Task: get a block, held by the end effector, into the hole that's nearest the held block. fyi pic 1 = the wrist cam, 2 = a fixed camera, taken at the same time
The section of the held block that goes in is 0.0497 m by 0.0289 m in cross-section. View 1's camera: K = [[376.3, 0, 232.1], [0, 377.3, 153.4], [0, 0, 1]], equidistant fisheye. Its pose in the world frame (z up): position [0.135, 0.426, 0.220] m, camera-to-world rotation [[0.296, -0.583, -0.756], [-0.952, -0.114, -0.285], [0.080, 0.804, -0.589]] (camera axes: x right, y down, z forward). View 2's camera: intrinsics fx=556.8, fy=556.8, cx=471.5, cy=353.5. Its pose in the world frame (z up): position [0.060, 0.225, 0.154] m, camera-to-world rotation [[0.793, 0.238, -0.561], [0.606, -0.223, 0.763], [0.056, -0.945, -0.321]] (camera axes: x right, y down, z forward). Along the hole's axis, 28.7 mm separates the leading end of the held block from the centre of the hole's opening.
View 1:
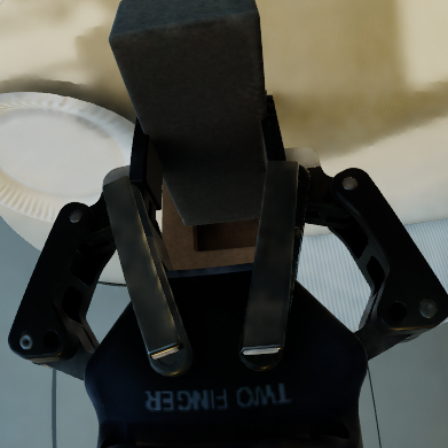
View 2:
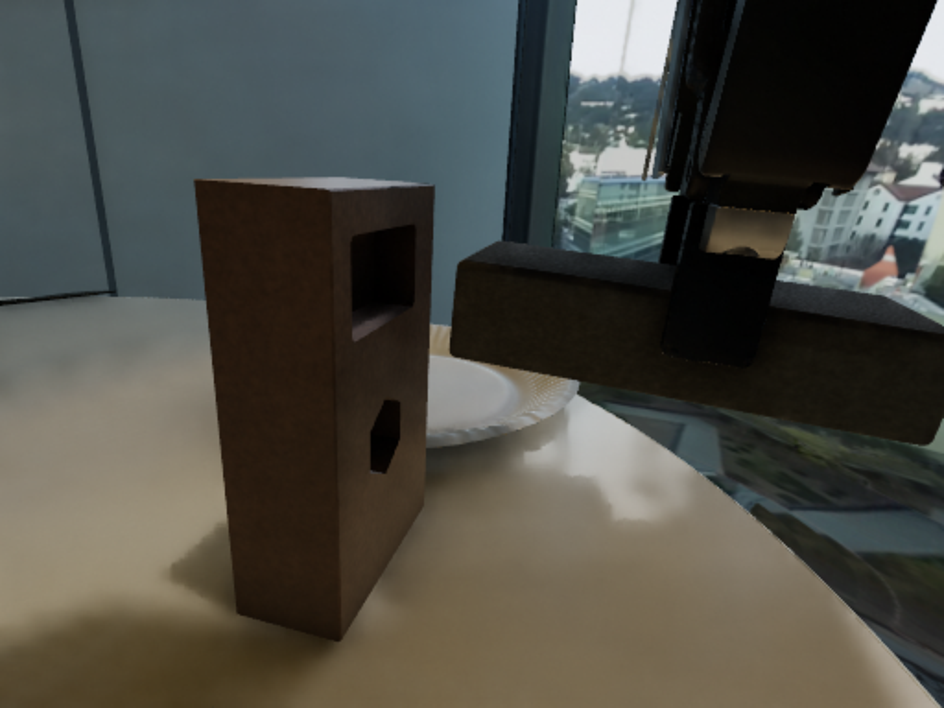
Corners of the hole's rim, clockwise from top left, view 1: (192, 208), (270, 200), (276, 243), (193, 252)
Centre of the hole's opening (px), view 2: (387, 276)
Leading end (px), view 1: (226, 202)
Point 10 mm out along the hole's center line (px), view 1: (231, 219)
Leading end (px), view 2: (472, 291)
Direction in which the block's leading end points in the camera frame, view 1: [0.10, 0.62, 0.78]
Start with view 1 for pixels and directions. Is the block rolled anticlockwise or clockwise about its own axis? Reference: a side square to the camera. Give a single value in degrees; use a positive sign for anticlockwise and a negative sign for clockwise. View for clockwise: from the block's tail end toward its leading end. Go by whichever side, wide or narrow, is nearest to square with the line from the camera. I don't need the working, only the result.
-6
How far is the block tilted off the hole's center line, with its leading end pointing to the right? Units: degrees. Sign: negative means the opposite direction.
0
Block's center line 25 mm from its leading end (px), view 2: (549, 304)
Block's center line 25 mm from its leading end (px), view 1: (220, 177)
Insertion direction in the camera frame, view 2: [-0.96, -0.13, 0.23]
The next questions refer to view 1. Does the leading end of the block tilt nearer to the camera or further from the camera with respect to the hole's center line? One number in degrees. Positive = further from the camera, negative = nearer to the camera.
-3
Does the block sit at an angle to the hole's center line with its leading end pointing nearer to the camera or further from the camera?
Nearer
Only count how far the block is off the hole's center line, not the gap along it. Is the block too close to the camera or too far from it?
Too far
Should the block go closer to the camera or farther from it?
Closer
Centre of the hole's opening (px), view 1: (232, 226)
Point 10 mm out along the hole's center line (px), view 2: (416, 279)
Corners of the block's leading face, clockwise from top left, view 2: (455, 260), (493, 238), (484, 315), (446, 357)
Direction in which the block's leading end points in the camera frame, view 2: [-0.96, -0.18, 0.20]
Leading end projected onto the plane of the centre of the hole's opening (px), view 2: (388, 282)
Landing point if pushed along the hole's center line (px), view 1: (230, 223)
